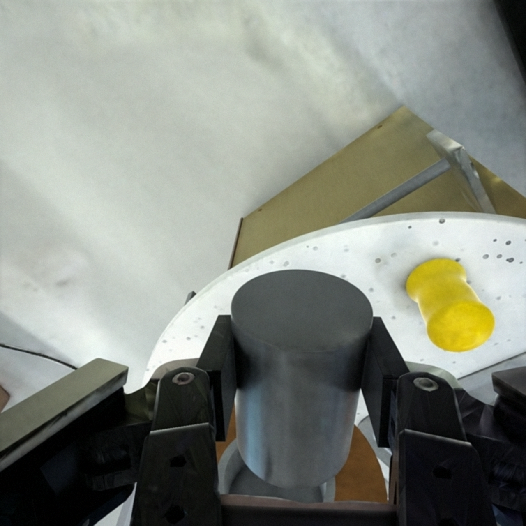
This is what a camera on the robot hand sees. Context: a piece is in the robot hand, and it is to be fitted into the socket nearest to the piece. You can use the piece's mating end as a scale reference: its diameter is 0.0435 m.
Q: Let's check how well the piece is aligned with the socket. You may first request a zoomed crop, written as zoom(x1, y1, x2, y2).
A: zoom(90, 206, 410, 526)
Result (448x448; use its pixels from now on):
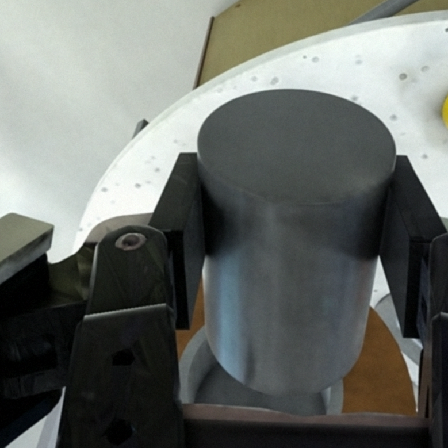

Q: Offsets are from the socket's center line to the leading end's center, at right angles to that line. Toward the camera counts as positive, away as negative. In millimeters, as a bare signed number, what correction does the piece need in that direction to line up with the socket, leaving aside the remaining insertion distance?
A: -0.7

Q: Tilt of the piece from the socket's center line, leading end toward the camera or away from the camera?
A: toward

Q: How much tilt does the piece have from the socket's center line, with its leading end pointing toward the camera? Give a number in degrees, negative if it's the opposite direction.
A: 4.7

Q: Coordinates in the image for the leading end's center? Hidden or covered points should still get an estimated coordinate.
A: (283, 319)

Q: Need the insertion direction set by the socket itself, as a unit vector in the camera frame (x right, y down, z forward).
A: [0.02, 0.84, 0.55]

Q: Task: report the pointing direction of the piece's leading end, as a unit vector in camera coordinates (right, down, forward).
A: [0.00, 0.88, 0.48]

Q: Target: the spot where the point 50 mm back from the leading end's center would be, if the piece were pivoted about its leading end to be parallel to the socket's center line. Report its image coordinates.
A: (287, 188)

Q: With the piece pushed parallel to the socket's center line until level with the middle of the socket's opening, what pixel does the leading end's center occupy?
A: (281, 383)
